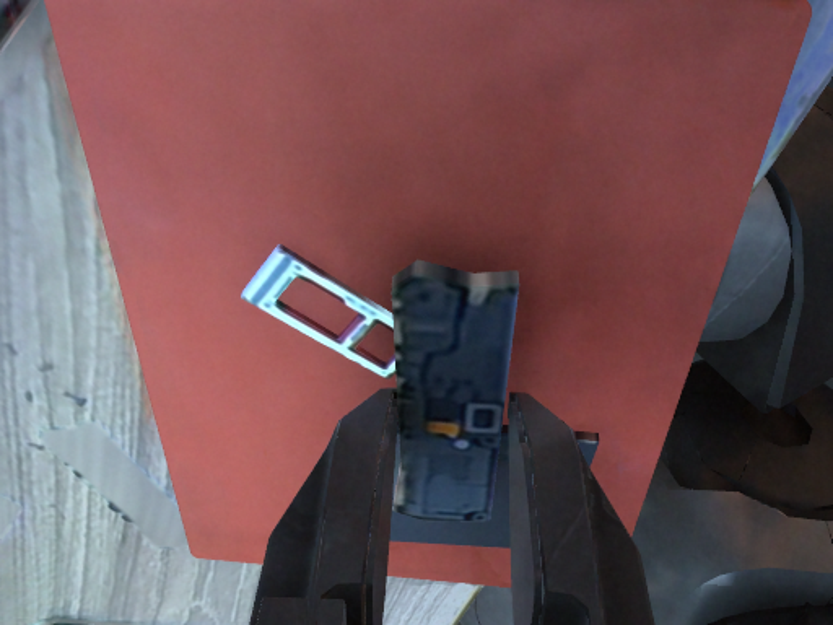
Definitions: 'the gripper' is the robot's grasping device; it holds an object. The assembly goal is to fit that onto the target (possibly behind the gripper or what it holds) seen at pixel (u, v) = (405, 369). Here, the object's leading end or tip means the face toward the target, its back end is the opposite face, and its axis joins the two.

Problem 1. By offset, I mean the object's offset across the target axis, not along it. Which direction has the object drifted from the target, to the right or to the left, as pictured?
It has drifted to the right.
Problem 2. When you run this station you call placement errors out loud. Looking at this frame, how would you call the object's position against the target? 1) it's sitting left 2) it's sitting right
2
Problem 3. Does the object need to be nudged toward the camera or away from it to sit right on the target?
Away from it
